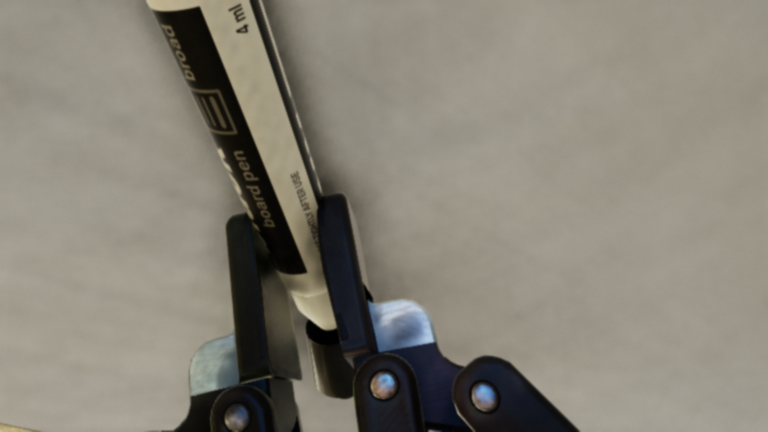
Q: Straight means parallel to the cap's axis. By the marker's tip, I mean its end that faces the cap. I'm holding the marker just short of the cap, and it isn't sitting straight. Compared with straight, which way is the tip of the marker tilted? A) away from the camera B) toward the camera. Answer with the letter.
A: A

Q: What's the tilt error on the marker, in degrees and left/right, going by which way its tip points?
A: 5° right

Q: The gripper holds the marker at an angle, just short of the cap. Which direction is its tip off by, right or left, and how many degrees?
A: Right, 5 degrees

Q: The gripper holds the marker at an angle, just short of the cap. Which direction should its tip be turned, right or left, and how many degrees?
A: Left, 5 degrees
